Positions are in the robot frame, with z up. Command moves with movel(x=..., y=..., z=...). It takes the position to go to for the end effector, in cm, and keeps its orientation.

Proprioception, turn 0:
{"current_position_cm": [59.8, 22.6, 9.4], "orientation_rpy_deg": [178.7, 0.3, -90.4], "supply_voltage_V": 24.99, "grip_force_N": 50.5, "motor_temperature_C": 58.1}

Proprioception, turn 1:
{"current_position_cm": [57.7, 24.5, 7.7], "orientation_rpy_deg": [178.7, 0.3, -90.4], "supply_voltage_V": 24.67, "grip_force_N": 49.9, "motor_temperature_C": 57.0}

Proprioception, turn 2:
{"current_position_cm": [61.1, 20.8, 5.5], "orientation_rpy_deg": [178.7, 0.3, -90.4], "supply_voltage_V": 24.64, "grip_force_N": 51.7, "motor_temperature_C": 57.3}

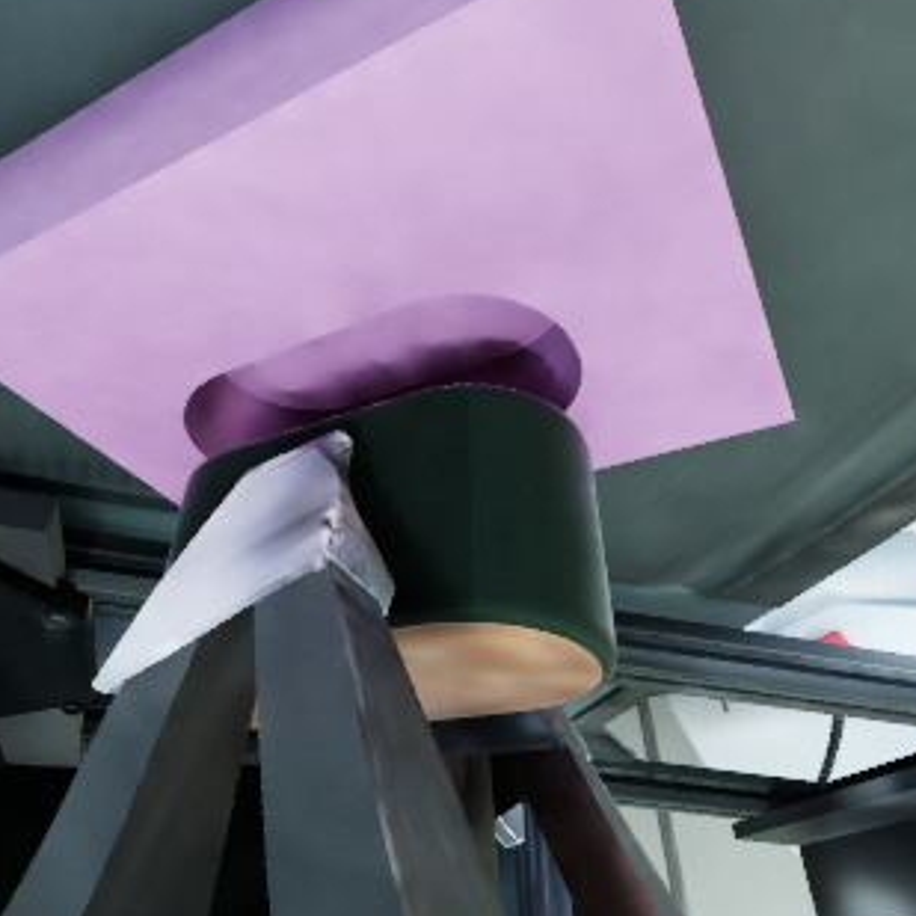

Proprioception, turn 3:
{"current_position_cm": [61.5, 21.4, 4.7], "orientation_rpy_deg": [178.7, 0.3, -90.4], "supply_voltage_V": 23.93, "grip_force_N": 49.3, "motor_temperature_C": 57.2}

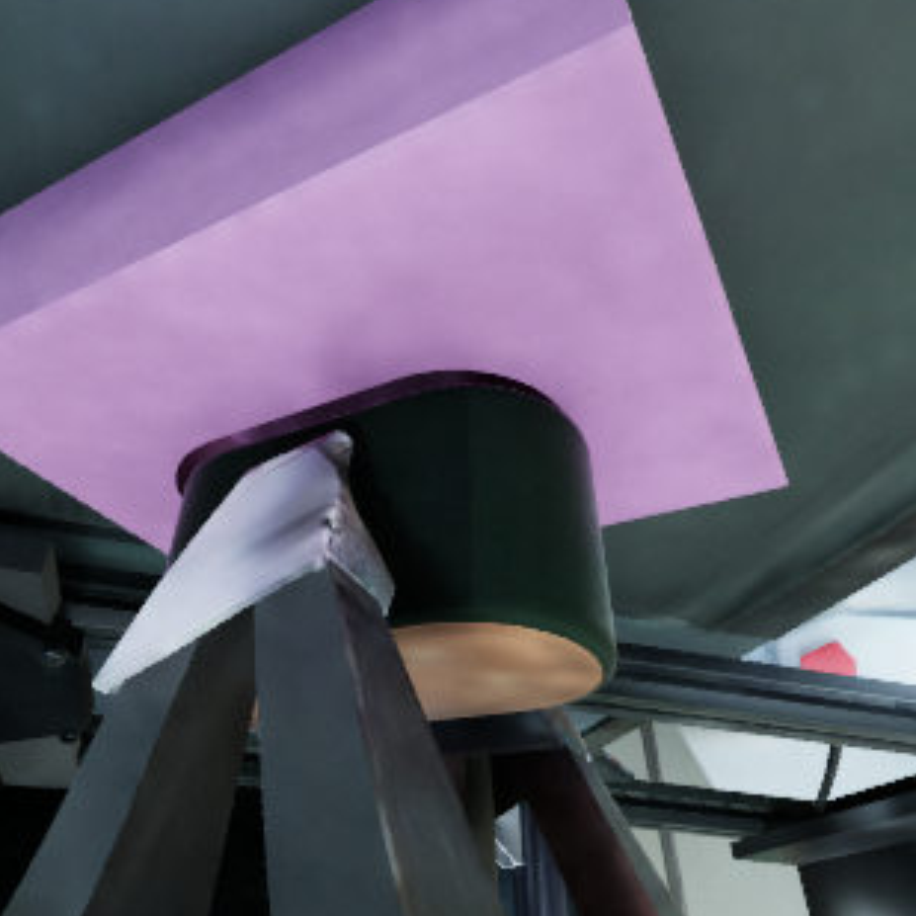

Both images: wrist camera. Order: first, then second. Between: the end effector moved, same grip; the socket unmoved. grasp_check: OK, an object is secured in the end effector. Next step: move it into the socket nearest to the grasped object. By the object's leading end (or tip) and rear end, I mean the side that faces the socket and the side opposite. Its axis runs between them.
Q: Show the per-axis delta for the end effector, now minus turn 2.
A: [0.4, 0.6, -0.8]
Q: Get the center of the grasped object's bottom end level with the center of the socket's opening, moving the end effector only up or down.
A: movel(x=61.5, y=21.4, z=4.5)
